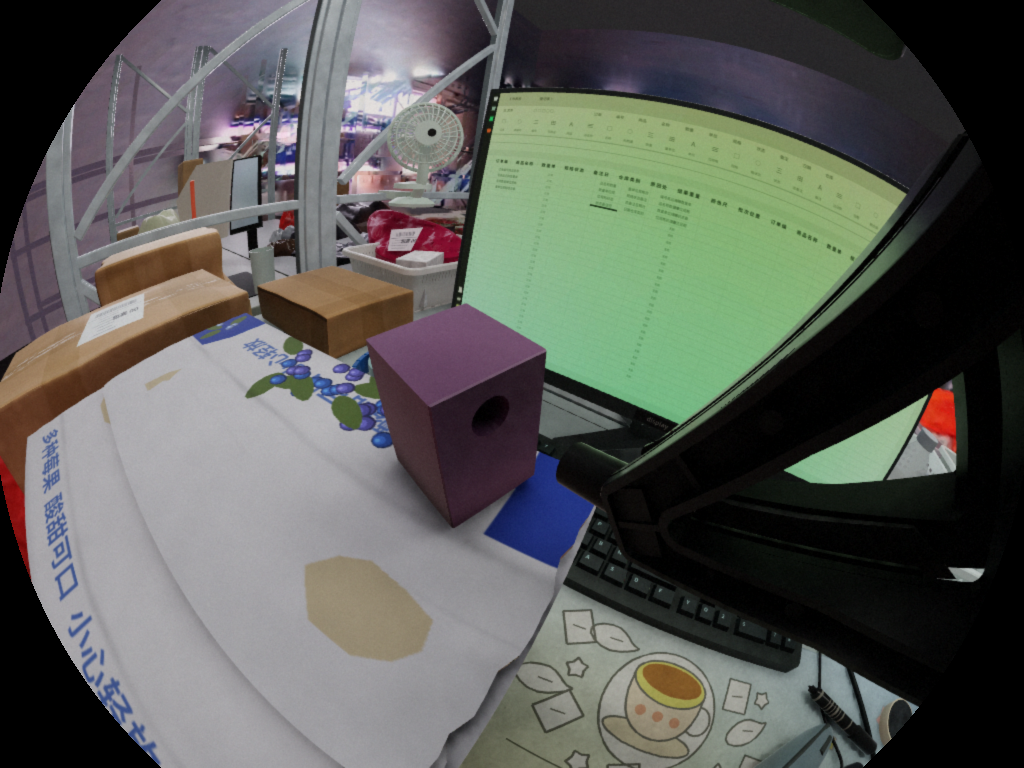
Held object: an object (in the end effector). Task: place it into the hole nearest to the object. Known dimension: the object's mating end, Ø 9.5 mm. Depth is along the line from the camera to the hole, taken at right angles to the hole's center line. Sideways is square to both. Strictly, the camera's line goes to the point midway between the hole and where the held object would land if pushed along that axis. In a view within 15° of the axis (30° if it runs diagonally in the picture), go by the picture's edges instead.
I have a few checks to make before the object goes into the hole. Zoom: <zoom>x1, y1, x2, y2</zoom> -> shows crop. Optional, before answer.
<zoom>430, 280, 670, 520</zoom>
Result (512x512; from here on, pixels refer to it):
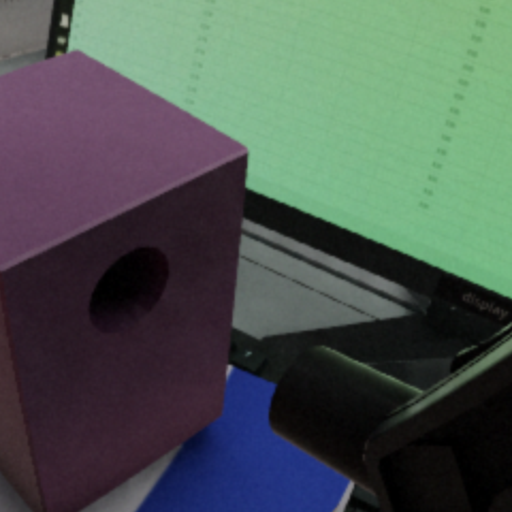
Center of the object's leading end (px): (302, 391)
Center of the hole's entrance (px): (130, 291)
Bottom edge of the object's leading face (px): (275, 434)
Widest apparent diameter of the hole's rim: 102 px
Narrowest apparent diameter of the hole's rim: 59 px
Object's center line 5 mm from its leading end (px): (346, 415)
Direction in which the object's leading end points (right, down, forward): [-0.67, -0.29, 0.68]
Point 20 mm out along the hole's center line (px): (262, 401)
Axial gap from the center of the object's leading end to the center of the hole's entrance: 23.6 mm
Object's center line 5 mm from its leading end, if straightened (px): (344, 424)
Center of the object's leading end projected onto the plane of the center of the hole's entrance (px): (135, 258)

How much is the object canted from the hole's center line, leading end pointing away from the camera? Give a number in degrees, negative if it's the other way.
9

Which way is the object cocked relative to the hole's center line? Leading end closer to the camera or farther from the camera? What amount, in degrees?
Farther, 9°

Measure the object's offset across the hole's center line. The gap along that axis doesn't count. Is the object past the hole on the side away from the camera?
No

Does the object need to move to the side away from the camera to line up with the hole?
Yes

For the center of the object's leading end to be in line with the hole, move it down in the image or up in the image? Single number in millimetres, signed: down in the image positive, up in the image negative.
3.0

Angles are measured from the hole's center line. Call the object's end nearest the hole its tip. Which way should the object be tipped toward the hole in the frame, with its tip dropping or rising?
rising

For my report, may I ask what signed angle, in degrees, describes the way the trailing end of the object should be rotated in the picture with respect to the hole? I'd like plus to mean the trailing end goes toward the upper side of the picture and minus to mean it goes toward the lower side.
-8°
